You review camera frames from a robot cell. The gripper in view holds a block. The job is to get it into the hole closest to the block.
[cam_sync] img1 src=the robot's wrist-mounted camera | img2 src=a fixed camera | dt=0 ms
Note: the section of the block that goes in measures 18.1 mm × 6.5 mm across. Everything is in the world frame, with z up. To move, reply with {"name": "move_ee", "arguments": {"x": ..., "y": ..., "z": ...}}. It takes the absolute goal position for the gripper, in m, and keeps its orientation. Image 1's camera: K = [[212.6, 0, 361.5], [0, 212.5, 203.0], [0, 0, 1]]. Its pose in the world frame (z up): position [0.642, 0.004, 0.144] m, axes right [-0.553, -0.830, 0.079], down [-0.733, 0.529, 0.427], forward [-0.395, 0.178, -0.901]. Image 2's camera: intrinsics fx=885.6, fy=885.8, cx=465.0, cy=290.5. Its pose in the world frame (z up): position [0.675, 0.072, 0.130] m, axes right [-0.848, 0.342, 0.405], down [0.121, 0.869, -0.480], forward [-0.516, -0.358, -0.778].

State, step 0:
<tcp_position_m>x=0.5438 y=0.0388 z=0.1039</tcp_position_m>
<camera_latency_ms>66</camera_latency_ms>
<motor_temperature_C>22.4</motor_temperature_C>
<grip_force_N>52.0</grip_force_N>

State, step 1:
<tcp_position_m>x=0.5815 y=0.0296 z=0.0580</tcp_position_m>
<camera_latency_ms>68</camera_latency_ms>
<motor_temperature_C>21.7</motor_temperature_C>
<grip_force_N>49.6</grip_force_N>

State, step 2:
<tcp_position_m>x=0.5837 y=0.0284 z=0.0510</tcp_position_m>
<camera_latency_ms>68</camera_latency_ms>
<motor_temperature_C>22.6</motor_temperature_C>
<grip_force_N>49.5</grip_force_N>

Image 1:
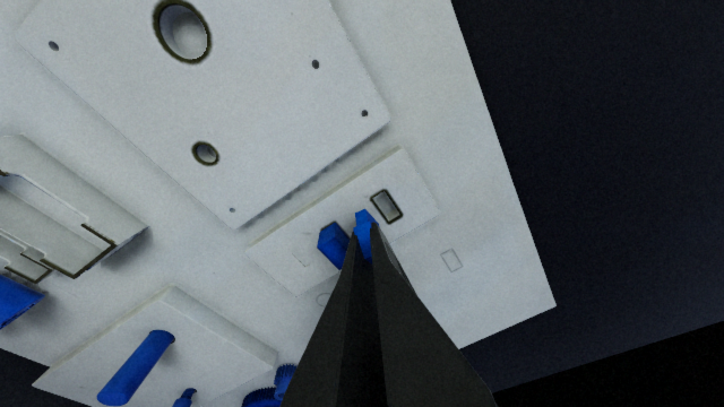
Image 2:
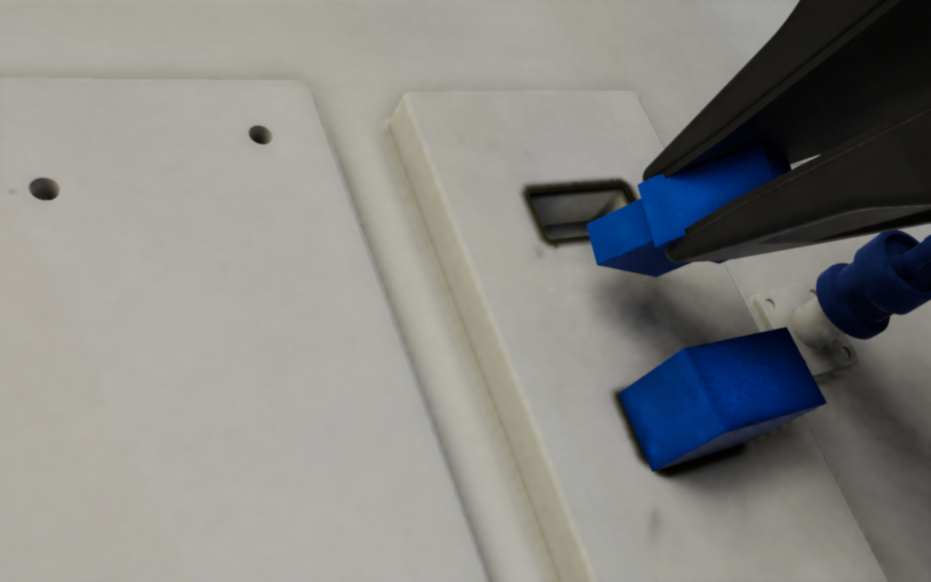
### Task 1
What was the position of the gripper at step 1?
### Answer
x=0.5815 y=0.0296 z=0.0580

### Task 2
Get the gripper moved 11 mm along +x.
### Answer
{"name": "move_ee", "arguments": {"x": 0.5947, "y": 0.0284, "z": 0.0510}}

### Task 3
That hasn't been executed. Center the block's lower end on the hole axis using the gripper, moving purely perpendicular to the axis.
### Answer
{"name": "move_ee", "arguments": {"x": 0.5790, "y": 0.0164, "z": 0.0510}}

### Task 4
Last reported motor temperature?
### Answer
22.6 C
